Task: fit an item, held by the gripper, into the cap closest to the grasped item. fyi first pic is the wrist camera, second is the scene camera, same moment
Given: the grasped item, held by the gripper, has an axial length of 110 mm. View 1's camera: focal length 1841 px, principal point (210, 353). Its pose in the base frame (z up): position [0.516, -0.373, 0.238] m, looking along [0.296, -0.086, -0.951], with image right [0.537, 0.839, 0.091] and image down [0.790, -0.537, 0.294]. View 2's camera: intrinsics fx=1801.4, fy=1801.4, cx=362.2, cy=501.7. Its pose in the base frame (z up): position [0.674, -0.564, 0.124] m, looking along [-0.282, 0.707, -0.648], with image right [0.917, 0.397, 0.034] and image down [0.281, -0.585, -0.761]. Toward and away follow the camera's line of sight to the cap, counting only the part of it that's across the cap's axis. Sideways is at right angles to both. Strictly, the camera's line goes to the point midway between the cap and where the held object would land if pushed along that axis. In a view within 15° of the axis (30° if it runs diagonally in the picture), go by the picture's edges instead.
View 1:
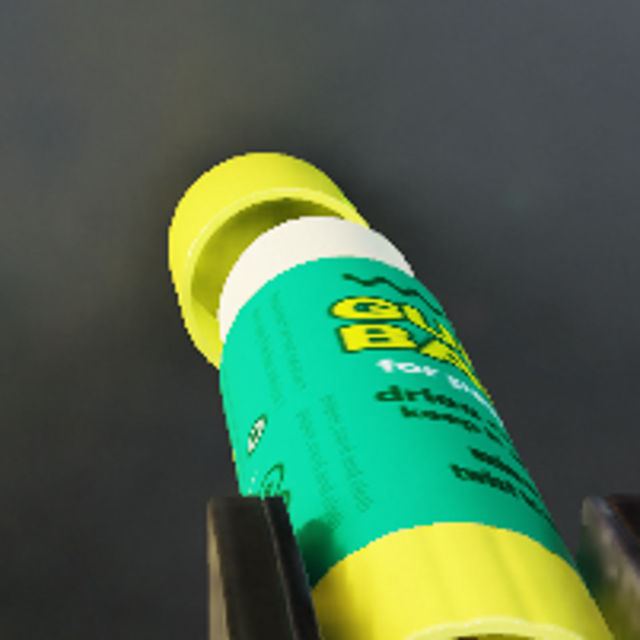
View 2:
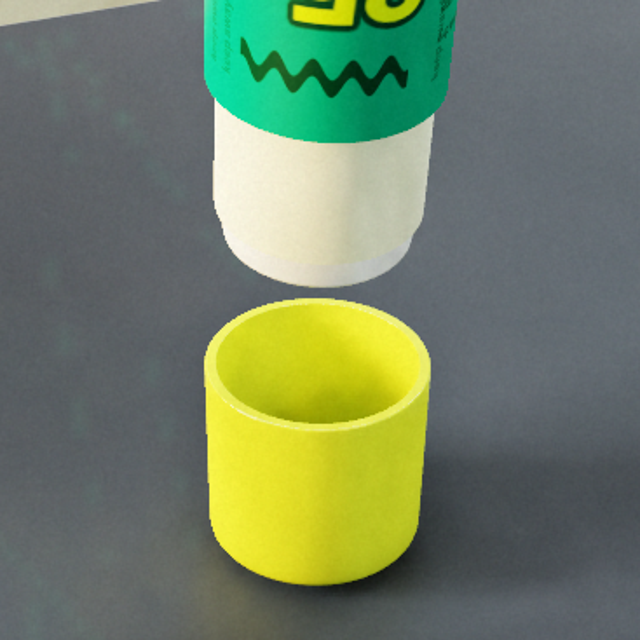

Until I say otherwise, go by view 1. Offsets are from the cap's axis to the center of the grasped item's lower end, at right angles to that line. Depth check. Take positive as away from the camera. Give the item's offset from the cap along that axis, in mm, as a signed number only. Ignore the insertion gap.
-2.2

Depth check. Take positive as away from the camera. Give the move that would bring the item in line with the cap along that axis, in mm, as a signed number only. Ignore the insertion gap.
+2.2

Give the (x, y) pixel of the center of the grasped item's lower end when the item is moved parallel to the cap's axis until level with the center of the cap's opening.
(296, 267)

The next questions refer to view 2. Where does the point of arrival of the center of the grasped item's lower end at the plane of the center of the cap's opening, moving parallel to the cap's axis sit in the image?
(315, 345)

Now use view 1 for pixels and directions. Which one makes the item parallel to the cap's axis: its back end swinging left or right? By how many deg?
3° right

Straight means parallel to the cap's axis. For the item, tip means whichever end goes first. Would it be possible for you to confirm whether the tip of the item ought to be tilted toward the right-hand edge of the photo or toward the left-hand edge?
It ought to be tilted toward the left-hand edge.

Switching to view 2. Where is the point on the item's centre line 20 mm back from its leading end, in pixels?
(325, 99)

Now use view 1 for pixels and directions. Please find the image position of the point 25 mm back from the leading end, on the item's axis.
(339, 372)

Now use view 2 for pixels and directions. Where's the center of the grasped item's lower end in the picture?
(317, 231)

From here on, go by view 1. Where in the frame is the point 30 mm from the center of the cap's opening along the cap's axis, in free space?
(314, 350)

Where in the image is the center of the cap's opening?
(284, 290)

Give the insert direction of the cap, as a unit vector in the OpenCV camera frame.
[-0.09, -0.29, 0.95]

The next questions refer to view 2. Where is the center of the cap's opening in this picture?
(317, 361)

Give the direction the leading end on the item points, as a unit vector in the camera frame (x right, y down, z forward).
[-0.06, 0.70, 0.71]

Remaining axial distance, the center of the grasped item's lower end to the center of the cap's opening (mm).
18.2 mm

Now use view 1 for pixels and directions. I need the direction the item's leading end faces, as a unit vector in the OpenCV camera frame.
[-0.07, -0.38, 0.92]

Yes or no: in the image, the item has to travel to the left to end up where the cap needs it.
Yes

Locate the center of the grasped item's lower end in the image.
(314, 301)

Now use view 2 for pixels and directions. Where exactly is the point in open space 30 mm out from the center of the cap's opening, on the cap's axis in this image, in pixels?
(322, 166)

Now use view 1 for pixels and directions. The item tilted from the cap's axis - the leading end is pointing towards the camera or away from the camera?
towards

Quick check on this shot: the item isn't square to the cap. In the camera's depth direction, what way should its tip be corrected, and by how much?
Away from the camera, 4°

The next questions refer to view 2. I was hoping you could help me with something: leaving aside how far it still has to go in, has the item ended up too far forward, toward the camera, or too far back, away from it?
back

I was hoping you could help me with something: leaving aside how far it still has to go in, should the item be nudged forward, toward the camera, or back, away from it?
forward
